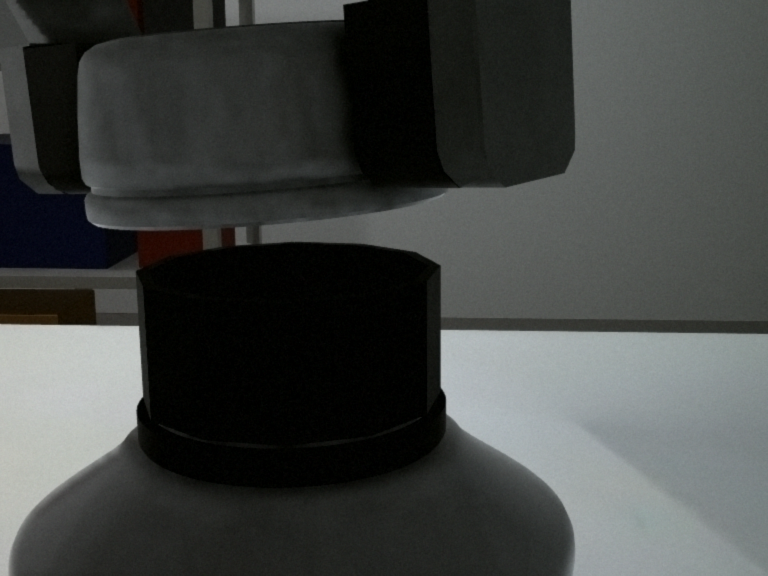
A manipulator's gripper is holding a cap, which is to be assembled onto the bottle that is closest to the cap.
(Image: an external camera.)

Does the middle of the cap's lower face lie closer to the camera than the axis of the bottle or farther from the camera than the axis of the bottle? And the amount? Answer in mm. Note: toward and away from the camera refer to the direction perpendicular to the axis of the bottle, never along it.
0 mm
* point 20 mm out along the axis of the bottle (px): (284, 89)
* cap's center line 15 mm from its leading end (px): (258, 70)
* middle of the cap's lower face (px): (270, 205)
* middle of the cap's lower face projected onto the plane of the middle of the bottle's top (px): (272, 267)
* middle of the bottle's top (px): (288, 267)
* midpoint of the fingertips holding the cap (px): (269, 196)
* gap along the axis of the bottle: 7 mm
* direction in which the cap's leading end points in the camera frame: [0.07, 0.98, 0.17]
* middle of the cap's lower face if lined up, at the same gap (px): (287, 205)

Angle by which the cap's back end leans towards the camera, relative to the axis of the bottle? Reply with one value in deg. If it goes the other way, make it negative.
-3

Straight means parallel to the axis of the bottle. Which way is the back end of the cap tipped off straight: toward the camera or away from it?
The back end is tipped away from the camera.
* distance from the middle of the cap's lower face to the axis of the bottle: 2 mm
